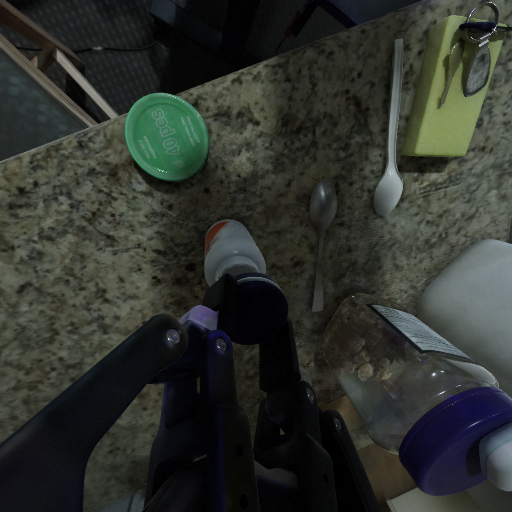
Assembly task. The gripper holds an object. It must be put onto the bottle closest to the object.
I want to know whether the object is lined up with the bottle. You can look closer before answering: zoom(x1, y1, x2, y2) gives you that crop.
zoom(170, 200, 320, 350)
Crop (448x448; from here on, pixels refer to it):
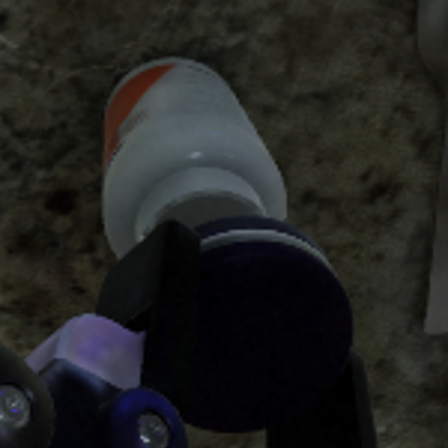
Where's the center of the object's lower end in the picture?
[236, 305]
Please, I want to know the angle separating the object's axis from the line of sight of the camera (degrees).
35.0
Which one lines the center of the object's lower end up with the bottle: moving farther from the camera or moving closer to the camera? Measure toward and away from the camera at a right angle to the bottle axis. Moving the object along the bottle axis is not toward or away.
Farther
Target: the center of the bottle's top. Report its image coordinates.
[208, 252]
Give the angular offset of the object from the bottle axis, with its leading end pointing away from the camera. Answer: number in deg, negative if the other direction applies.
-0.2
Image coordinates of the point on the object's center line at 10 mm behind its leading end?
[246, 335]
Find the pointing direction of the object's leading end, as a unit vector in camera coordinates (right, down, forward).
[-0.20, -0.38, 0.91]
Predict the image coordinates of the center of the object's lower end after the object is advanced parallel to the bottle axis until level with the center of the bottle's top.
[212, 226]
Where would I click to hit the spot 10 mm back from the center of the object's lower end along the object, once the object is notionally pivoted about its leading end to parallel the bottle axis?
[246, 335]
